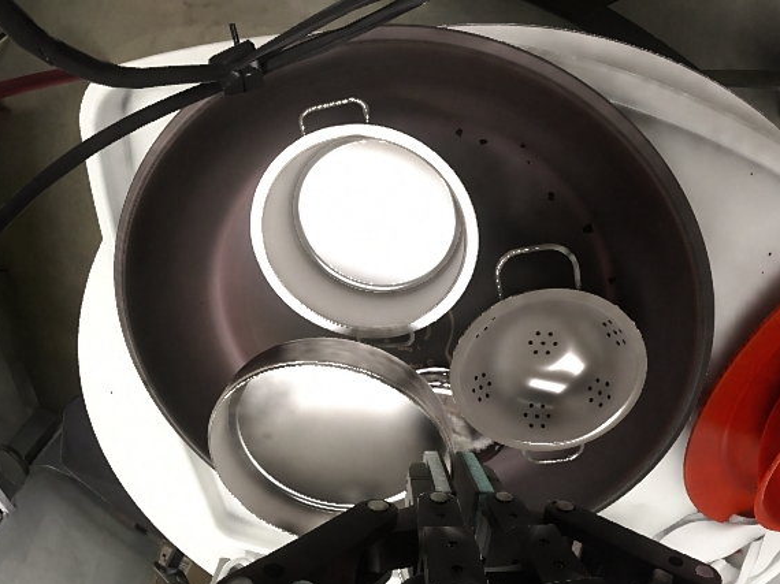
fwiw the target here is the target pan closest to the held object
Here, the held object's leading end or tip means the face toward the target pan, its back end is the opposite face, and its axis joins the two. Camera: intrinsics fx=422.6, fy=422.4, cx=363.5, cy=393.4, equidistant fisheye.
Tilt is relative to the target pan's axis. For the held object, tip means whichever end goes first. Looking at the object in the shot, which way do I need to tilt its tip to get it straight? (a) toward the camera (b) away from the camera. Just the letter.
a
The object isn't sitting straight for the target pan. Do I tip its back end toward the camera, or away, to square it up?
Away
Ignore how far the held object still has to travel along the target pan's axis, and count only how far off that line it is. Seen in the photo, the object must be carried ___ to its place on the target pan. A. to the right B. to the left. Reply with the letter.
A
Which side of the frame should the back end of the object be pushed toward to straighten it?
Left
